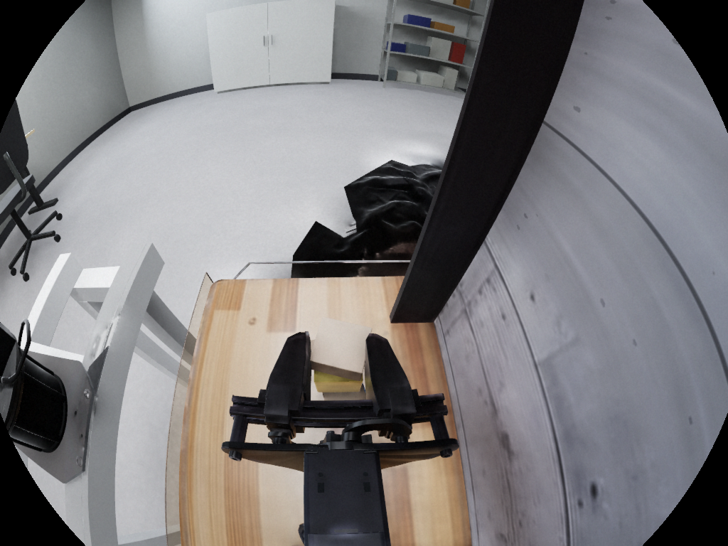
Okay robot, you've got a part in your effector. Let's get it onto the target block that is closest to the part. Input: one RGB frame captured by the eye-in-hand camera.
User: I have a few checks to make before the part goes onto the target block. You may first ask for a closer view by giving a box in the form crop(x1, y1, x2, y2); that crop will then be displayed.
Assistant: crop(300, 310, 400, 410)
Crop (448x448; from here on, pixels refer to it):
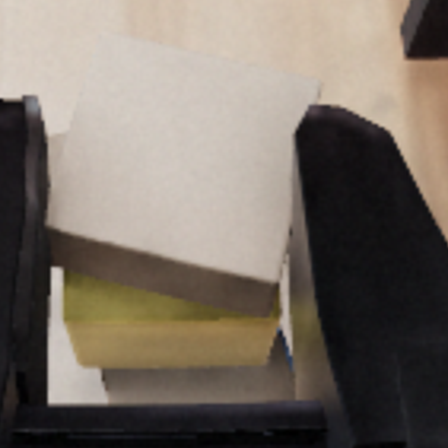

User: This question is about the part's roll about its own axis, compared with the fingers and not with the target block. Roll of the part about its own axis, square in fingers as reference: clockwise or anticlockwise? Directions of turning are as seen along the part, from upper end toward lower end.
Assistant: Clockwise

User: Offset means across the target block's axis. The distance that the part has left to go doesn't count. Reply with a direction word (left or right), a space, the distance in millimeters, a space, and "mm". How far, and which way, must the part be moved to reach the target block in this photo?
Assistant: left 1.6 mm

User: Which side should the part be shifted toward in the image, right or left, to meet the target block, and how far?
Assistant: Left, 1.6 mm

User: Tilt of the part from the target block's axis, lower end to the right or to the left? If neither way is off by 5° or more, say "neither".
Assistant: neither

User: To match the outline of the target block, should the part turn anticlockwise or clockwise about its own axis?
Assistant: Anticlockwise

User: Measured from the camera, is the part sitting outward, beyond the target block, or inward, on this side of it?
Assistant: Outward

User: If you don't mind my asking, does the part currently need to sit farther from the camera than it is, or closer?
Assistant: closer

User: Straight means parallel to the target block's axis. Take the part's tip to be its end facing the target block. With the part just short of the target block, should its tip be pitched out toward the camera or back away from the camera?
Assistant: Back away from the camera

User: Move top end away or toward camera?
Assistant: toward
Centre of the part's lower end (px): (182, 196)
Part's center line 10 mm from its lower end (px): (184, 164)
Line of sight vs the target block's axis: 20°
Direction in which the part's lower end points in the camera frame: [-0.10, 0.66, 0.74]
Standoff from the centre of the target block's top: 5.5 mm
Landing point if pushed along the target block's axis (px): (181, 210)
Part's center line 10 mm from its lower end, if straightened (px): (182, 168)
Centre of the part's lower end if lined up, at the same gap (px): (169, 211)
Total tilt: 3°
